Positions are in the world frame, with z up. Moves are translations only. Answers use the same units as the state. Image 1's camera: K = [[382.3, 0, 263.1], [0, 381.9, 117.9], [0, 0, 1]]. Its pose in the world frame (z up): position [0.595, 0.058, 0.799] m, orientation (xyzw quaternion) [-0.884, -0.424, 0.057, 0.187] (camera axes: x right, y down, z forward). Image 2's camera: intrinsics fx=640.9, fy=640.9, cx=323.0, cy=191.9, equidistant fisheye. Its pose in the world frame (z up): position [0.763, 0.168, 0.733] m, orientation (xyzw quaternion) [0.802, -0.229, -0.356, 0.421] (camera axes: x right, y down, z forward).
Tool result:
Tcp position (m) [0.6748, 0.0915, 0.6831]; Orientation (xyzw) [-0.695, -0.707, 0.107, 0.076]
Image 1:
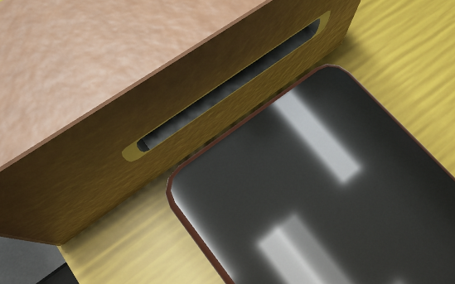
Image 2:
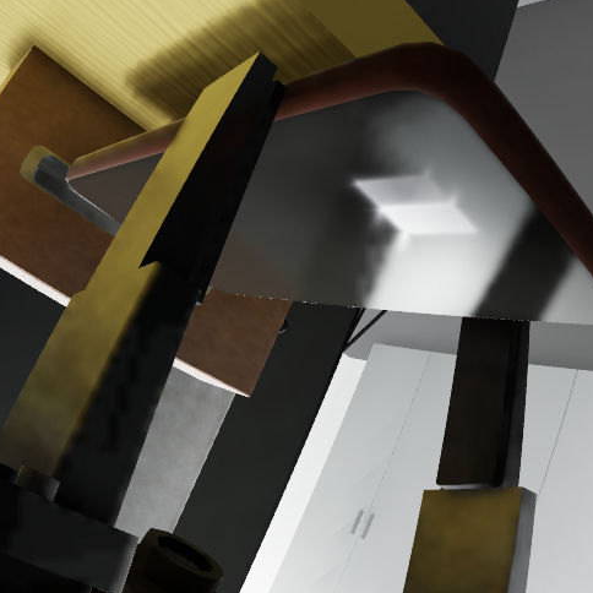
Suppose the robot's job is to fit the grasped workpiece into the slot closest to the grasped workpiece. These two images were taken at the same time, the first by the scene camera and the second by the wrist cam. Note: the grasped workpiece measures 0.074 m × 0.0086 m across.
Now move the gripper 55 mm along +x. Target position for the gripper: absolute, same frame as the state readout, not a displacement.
[0.7298, 0.0915, 0.6831]
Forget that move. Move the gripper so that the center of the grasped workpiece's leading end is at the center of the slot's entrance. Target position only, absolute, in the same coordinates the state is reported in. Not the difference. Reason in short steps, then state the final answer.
Now at [0.6748, 0.0915, 0.6831]
Move by [-0.0129, 0.0042, -0.0004]
x: 0.6748 - 0.0129 = 0.6619
y: 0.0915 + 0.0042 = 0.0957
z: 0.6831 - 0.0004 = 0.6827
Answer: [0.6619, 0.0957, 0.6827]
